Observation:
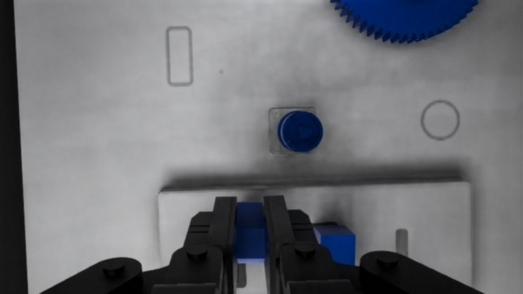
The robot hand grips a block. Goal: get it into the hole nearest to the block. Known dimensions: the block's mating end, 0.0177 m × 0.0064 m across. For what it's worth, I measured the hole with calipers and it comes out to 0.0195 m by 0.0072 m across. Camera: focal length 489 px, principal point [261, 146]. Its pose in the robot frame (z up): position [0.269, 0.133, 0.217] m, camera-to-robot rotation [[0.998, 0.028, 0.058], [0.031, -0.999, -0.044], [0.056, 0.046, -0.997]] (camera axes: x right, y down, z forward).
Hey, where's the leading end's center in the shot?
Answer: [249, 225]
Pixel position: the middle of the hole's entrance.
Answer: [228, 256]
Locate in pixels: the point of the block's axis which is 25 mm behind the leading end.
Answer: [250, 243]
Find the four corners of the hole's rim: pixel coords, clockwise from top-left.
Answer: [217, 230], [237, 229], [239, 282], [219, 283]
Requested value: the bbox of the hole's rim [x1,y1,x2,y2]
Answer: [217, 229, 239, 283]
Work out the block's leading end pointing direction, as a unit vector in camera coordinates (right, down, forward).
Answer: [-0.03, -0.05, 1.00]
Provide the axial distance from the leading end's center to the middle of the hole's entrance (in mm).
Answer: 2 mm
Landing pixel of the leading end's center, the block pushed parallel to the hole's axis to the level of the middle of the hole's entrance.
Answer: [249, 224]
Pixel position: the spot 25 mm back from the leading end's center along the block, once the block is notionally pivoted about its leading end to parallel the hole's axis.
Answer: [252, 242]
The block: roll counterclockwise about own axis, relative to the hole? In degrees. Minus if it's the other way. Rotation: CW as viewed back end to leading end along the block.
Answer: -1
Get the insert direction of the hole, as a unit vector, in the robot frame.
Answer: [0.00, 0.00, -1.00]
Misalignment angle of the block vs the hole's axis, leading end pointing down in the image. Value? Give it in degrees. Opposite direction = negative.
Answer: 0
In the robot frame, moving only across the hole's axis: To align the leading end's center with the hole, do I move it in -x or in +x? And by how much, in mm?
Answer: -x, 7 mm
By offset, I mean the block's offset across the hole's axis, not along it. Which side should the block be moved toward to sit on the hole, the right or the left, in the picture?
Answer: left
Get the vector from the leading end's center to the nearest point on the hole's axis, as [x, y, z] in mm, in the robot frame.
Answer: [-7.4, -12.0, 0.0]
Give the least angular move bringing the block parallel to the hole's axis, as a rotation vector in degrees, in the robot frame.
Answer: [0, 1, 0]
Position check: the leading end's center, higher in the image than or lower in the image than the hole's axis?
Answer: Higher
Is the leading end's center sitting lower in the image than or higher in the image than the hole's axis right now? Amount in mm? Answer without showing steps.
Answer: Higher, 12 mm
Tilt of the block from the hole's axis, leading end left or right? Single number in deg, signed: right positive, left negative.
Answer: 1
